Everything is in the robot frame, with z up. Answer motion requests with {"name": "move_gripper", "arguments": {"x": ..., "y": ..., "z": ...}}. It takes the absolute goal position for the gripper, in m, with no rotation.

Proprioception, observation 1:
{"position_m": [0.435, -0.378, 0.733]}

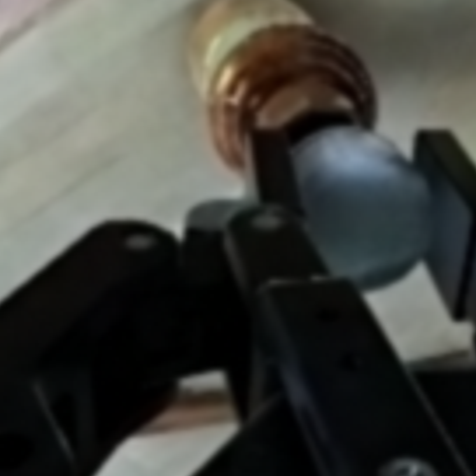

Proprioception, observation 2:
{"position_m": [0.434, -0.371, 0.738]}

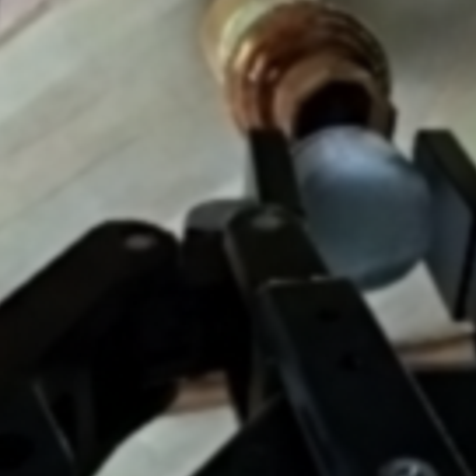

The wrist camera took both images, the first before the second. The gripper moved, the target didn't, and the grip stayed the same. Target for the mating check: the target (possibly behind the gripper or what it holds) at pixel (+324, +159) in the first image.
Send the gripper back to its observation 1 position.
{"name": "move_gripper", "arguments": {"x": 0.435, "y": -0.378, "z": 0.733}}
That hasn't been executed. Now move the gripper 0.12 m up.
{"name": "move_gripper", "arguments": {"x": 0.434, "y": -0.371, "z": 0.858}}
